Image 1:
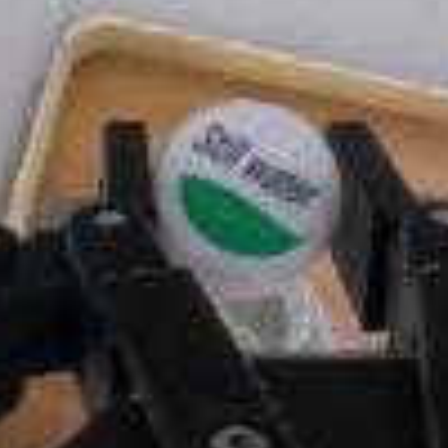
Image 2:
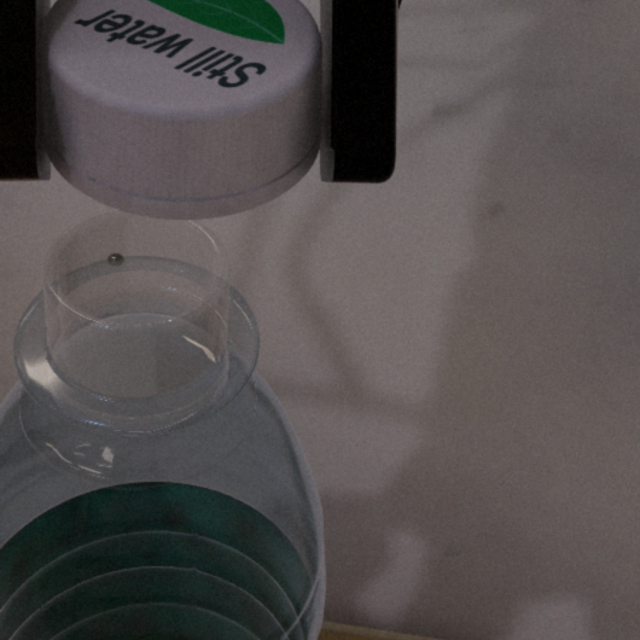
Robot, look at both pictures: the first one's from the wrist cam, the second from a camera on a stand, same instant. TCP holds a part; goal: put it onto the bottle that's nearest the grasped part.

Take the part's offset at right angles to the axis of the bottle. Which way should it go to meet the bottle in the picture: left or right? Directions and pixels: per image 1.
Right

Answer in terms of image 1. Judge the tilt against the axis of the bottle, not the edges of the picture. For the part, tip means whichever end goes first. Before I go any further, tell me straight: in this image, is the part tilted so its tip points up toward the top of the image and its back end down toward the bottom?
Yes

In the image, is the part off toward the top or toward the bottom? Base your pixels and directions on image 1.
Top

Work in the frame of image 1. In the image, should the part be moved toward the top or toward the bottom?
Bottom

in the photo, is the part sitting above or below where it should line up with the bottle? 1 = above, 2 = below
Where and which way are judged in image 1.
1
